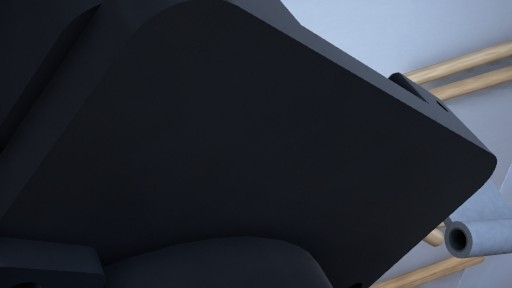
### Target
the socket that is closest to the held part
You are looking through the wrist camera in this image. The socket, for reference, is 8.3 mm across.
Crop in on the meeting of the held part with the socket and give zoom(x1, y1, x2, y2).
zoom(400, 188, 500, 288)
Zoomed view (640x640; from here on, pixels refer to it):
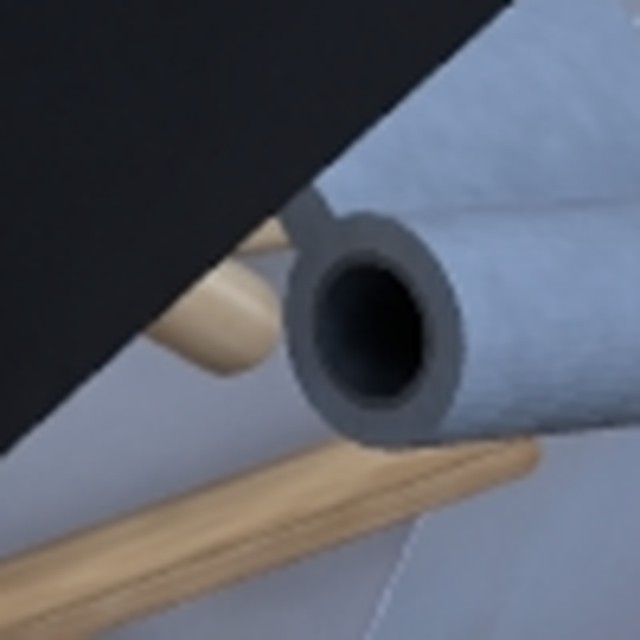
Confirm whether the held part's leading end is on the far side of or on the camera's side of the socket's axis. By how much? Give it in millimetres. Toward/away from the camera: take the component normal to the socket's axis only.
6.7 mm to the far side
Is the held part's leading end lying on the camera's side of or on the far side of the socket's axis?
far side
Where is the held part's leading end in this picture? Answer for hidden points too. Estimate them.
(241, 329)
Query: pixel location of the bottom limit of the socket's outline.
(381, 399)
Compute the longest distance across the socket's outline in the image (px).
137
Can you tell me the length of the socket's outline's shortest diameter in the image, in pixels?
101
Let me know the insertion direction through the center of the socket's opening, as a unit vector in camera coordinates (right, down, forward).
[0.89, 0.01, 0.46]
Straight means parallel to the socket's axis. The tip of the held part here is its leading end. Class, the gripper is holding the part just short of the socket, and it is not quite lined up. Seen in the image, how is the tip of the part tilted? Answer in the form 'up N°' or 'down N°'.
down 22°
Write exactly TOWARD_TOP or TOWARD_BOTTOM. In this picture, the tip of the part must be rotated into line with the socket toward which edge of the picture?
TOWARD_TOP
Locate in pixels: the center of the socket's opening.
(371, 331)
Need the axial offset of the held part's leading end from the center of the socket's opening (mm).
4.2
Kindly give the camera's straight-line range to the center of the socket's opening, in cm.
24.6 cm
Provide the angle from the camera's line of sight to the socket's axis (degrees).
44
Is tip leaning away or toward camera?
away
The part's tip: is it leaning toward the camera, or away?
away
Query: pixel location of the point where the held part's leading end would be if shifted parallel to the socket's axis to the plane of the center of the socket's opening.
(289, 325)
